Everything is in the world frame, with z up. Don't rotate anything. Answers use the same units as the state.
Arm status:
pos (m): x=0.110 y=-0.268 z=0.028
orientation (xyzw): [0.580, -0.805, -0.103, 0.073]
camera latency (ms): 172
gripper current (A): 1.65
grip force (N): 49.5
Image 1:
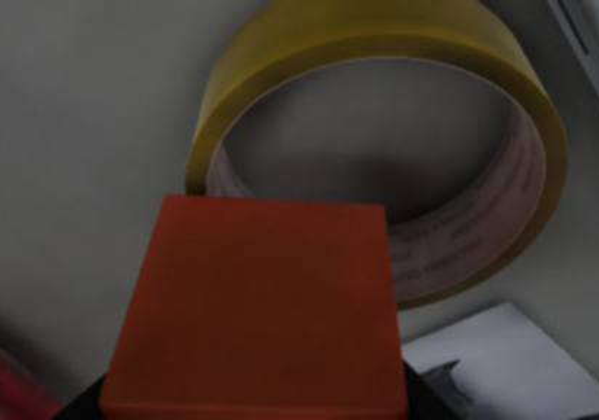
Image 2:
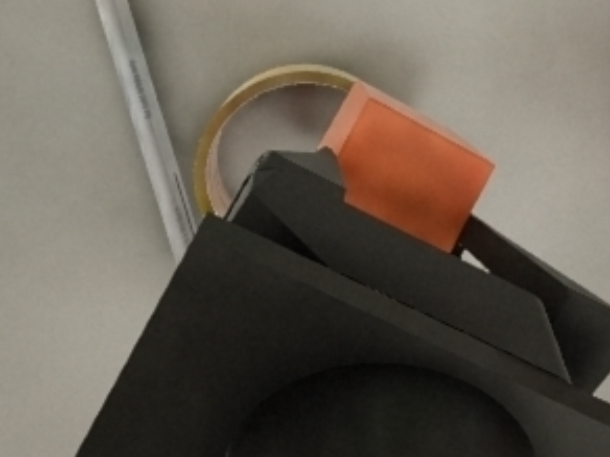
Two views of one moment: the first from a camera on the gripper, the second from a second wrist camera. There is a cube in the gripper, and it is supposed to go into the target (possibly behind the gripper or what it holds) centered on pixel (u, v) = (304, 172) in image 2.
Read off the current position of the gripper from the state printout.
x=0.110 y=-0.268 z=0.028
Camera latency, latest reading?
172 ms
